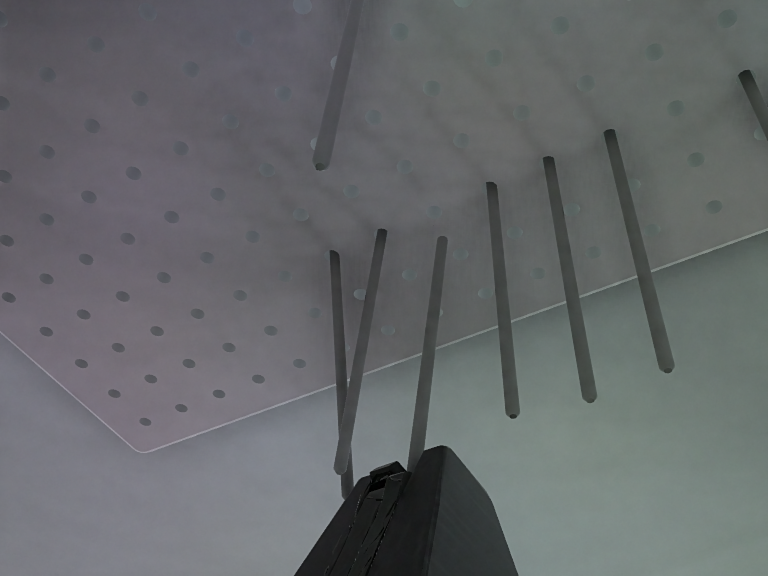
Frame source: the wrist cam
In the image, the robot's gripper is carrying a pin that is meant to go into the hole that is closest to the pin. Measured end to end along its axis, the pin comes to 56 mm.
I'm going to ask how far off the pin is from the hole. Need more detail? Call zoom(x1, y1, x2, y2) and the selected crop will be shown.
zoom(320, 160, 540, 380)
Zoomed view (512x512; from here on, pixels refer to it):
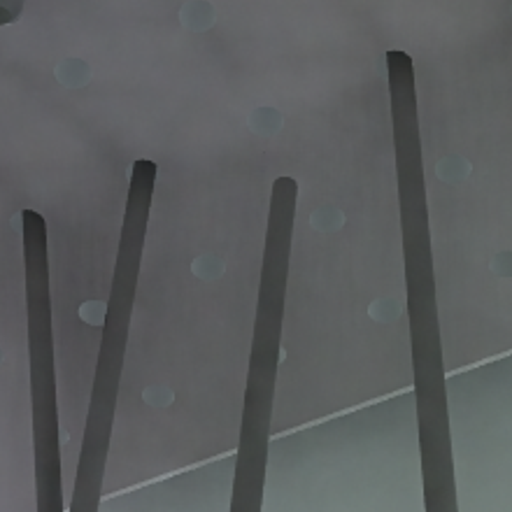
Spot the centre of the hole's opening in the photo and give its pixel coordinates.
(265, 121)
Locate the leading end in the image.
(285, 182)
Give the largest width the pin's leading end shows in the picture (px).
25
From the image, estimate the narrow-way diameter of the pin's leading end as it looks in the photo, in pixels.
21
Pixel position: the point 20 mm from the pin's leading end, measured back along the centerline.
(262, 370)
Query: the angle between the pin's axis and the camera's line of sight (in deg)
33.9
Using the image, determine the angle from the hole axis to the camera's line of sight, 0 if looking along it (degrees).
36.2
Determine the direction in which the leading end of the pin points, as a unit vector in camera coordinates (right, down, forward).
[0.12, -0.60, 0.79]
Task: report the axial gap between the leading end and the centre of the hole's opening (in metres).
0.0068
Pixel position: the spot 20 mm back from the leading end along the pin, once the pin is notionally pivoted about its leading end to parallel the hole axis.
(279, 389)
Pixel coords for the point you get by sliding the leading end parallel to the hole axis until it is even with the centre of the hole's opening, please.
(287, 122)
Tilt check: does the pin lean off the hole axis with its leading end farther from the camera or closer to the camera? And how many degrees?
4.1° farther
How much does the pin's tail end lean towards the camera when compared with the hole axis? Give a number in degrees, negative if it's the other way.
4.1
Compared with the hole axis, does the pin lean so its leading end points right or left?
Right
